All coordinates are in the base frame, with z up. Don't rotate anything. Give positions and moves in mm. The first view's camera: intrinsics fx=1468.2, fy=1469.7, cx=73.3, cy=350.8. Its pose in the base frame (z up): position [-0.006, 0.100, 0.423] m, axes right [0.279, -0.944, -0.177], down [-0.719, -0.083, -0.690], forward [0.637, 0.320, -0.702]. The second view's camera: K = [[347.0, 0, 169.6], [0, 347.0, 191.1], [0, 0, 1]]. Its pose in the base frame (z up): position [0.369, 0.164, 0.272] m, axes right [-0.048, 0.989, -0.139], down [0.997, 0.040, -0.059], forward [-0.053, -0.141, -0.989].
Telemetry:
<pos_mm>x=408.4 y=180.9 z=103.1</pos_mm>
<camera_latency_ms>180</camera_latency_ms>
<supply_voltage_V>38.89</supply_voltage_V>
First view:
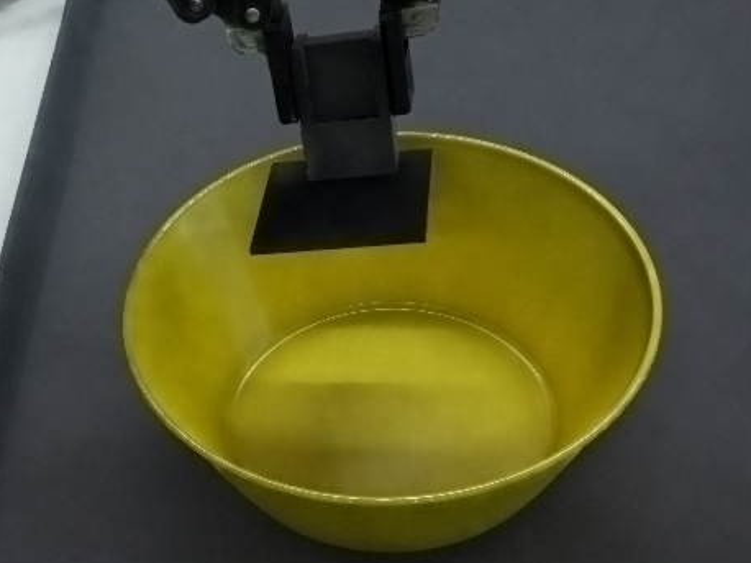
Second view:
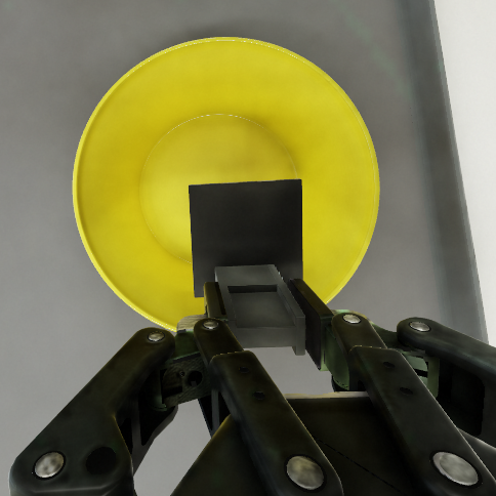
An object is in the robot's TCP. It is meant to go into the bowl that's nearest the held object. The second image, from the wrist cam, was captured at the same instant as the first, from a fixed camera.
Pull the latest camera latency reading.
180 ms
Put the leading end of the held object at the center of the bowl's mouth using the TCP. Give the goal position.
x=380.1 y=164.6 z=91.3
